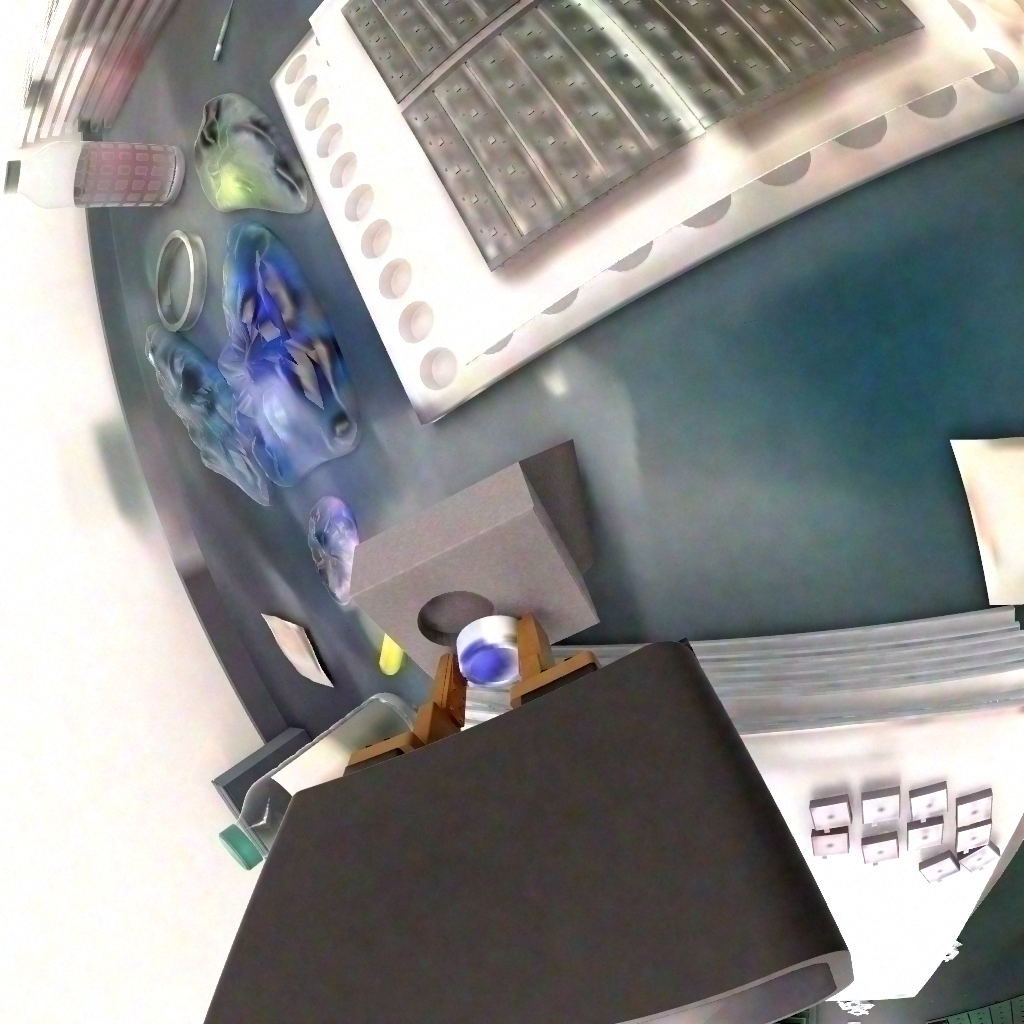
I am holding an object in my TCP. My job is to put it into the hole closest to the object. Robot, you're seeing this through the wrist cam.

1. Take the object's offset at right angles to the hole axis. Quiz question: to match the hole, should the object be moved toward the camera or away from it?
Toward it
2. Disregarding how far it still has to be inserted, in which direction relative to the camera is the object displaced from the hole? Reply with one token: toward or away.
away
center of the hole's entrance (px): (457, 620)
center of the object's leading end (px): (493, 641)
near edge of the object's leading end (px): (490, 616)
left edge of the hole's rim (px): (417, 625)
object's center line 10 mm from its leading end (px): (496, 659)
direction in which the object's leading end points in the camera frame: [-0.17, -0.56, 0.81]
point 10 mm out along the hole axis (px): (459, 638)
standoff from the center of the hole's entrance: 3 mm
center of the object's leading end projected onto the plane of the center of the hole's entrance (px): (492, 636)
